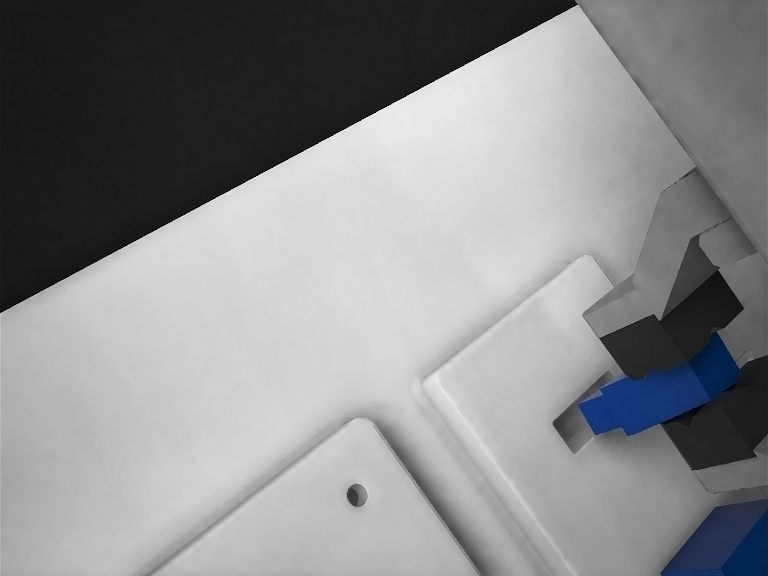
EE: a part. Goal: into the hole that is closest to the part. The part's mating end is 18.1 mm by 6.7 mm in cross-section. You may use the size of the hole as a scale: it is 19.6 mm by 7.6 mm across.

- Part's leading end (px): (617, 398)
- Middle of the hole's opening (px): (592, 410)
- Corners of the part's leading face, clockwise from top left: (577, 404), (637, 364), (654, 393), (595, 435)
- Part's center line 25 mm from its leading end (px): (709, 365)
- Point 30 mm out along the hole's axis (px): (700, 374)
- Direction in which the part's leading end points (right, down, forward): [-0.41, 0.33, 0.85]
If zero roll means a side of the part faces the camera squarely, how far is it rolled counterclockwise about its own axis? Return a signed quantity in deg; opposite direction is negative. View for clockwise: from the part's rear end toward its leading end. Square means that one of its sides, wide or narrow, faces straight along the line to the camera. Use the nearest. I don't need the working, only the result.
11
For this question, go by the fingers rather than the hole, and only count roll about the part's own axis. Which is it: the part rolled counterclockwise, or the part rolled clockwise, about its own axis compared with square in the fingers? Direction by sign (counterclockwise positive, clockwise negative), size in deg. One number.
-6
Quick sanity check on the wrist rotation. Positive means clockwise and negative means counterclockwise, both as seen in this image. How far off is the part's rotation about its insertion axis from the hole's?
7°
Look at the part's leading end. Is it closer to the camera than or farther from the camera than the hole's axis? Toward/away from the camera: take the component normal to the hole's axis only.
Farther
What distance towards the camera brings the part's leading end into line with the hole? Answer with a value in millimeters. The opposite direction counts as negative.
1.4
